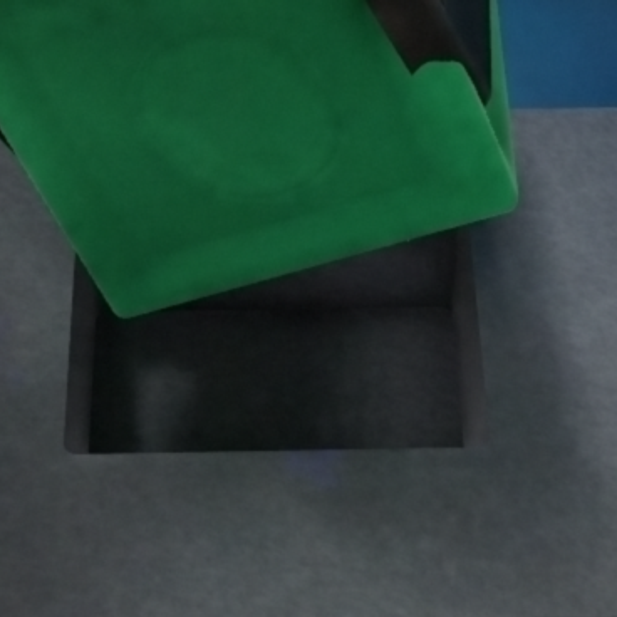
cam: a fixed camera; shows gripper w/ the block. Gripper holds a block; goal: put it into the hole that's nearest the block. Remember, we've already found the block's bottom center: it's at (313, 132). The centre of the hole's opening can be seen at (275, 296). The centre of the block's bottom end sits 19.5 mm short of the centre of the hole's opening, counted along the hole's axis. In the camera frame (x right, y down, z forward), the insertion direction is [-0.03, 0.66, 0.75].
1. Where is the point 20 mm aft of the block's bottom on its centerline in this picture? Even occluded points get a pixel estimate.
(258, 20)
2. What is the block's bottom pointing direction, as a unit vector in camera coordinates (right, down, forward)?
[0.33, 0.64, 0.69]
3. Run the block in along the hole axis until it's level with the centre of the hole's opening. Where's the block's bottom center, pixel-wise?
(313, 234)
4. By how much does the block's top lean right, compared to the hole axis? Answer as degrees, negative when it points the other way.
-21
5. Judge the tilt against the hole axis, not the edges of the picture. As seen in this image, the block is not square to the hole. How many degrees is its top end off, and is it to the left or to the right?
21 degrees, to the left
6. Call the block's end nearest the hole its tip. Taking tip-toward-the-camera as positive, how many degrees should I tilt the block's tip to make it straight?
-2 degrees
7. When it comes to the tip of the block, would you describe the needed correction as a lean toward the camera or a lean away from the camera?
Away
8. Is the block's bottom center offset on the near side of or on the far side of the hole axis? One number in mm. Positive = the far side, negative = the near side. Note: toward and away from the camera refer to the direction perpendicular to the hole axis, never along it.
+11.9
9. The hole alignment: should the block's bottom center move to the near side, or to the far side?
Near side
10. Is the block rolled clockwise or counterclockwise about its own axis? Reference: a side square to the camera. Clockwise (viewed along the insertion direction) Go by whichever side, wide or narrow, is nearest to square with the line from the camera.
Clockwise
